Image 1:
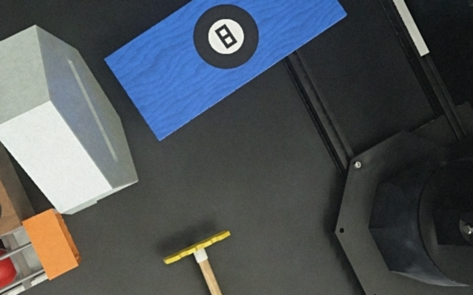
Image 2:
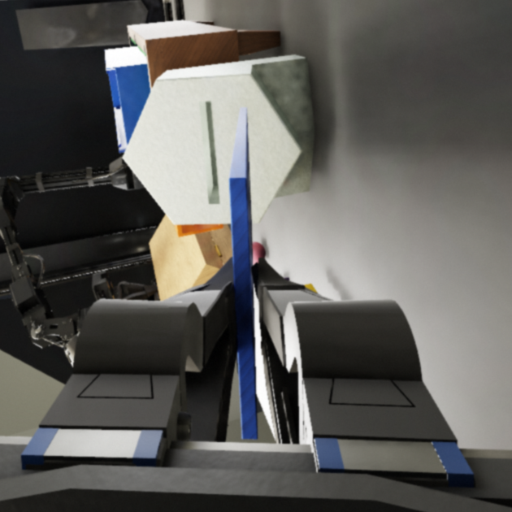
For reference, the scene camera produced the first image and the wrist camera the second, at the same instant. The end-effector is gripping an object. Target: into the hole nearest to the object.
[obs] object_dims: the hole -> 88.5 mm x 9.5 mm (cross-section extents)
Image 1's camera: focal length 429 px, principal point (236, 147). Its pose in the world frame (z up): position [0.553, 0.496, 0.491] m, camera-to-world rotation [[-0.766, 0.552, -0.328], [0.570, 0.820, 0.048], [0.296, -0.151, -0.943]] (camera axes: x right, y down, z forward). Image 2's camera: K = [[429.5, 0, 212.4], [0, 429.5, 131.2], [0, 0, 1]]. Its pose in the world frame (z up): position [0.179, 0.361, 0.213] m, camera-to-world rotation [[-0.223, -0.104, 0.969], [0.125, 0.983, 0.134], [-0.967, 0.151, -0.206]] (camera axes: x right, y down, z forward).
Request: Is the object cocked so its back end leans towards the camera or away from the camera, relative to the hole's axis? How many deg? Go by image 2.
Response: 9° towards

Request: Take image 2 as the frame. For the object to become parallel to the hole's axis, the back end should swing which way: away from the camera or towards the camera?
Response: Away

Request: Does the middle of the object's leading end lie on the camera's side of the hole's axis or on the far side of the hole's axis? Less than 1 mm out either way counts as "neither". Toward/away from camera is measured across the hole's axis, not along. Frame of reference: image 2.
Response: Camera's side

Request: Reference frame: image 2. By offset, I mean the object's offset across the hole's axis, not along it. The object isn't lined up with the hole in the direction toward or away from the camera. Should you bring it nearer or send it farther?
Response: Farther
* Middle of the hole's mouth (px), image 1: (93, 110)
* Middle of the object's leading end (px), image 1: (131, 100)
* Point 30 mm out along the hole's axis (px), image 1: (127, 94)
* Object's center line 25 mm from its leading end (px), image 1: (156, 83)
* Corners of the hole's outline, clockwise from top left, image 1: (66, 58), (71, 61), (119, 161), (115, 162)
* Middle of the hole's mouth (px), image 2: (209, 154)
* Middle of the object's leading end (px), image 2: (246, 163)
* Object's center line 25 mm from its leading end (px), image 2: (245, 172)
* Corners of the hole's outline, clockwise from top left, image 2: (198, 101), (210, 100), (220, 203), (208, 204)
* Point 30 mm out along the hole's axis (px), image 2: (205, 169)
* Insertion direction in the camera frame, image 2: [0.11, -0.31, 0.94]
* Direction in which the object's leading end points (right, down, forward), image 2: [0.08, -0.16, 0.98]
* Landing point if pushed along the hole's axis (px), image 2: (247, 151)
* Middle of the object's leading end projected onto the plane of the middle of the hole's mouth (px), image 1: (105, 112)
